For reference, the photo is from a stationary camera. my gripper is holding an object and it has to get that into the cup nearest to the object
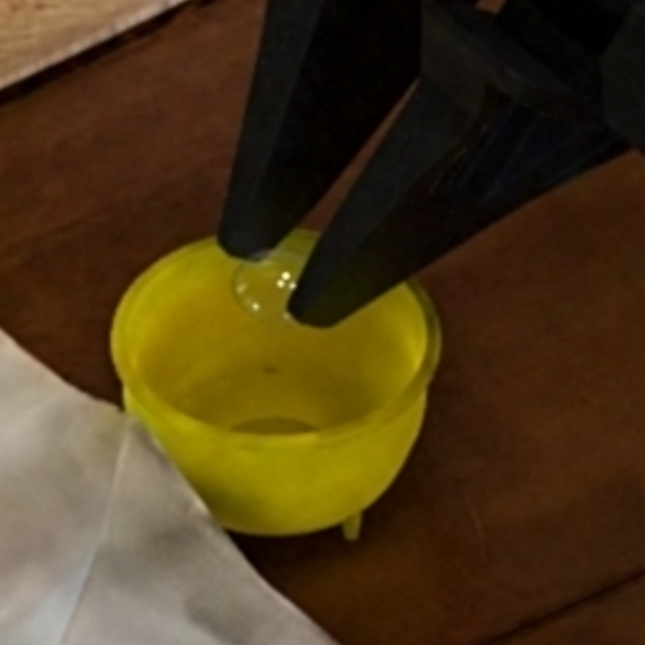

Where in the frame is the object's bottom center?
(280, 301)

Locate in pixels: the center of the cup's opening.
(275, 332)

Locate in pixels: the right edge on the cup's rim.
(426, 331)

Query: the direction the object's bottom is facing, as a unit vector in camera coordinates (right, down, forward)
[-0.08, 0.84, 0.54]

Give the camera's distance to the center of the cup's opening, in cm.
109.4 cm

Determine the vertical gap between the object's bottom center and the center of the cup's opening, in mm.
3.7 mm

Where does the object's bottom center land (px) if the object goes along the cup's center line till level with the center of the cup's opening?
(280, 316)

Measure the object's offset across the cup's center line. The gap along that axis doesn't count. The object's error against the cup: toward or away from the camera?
Away

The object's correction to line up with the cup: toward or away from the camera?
Toward

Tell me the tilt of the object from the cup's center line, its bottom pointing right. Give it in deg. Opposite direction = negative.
-7

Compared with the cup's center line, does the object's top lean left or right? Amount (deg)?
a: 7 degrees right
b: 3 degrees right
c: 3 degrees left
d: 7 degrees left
a

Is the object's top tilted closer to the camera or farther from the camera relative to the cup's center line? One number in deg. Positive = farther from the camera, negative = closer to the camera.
7

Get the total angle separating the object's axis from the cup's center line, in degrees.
10 degrees
